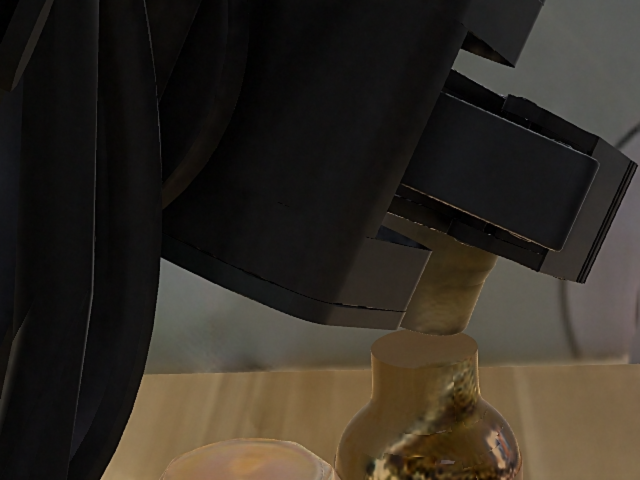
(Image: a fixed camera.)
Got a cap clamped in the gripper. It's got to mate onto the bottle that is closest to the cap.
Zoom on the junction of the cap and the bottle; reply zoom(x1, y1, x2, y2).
zoom(300, 150, 540, 390)
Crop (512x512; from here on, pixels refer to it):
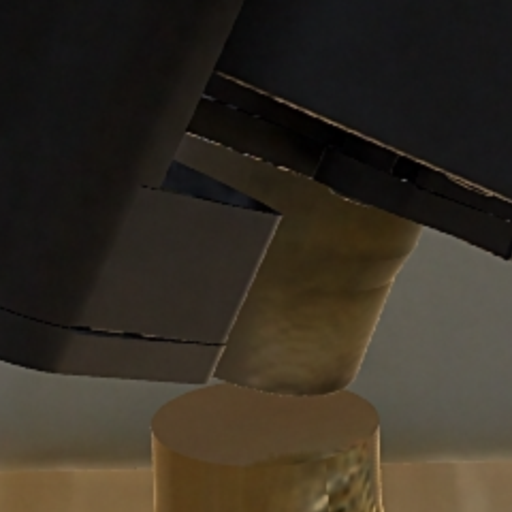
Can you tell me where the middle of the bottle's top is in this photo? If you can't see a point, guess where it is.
[264, 421]
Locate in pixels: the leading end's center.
[239, 337]
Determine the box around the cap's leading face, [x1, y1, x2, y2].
[122, 280, 356, 398]
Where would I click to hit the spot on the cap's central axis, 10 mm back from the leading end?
[266, 256]
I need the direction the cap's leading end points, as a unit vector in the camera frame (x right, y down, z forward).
[-0.27, 0.89, 0.36]
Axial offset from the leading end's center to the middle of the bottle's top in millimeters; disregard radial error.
10.3 mm
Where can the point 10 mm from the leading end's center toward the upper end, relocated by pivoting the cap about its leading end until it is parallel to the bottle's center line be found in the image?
[236, 251]
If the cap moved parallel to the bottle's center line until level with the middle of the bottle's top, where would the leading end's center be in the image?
[242, 425]
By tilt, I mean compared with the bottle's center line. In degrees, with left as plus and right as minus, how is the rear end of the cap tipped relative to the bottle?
-19°
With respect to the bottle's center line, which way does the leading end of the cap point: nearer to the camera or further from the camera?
further
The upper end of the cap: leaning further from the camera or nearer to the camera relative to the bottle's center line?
nearer
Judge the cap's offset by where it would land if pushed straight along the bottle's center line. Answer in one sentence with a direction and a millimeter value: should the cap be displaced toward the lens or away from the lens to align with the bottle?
It should be displaced 1.0 mm away from the lens.
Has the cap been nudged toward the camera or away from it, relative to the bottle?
Toward it
